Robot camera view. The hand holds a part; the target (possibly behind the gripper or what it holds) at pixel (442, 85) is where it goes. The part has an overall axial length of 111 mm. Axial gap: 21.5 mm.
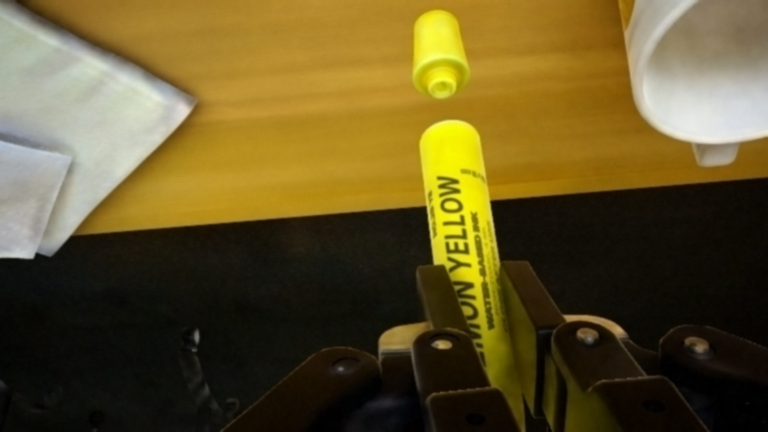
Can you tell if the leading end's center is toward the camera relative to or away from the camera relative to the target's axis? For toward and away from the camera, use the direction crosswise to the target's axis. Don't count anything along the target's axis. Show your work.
Leading end at (448, 139), target at (442, 85)
Gap along the axis ≈ 21.5 mm
Pushed straight on, it lands at (443, 89)
Its miss has a component of 3.7 px away from the camera
Scale that way ≈ 2.25 px/mm
Offset = 3.7 / 2.25 = 1.6 mm
So: away
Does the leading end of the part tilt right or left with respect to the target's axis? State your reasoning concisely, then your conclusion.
Leading end at (448, 139)
50 mm back along its center line: (469, 281)
If it were straight, that would be at (463, 282)
The difference has a component of 5.8 px right
At about 3.83 px/mm, that's 5.8 / 3.83 = 1.5 mm
Its tail end leans asin(1.5 / 50) = 2° that way, so its leading end points left
So: left
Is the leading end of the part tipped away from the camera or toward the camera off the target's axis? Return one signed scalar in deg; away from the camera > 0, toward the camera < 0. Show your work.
If it were straight, the part would be seen about 49° from end-on
It's seen about 48° from end-on
Its tail end leans 49 - 48 = 1° toward the camera, so its leading end points away from the camera
So: 1
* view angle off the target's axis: 45°
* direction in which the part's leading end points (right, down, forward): [-0.05, -0.81, 0.58]
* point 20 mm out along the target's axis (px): (446, 132)
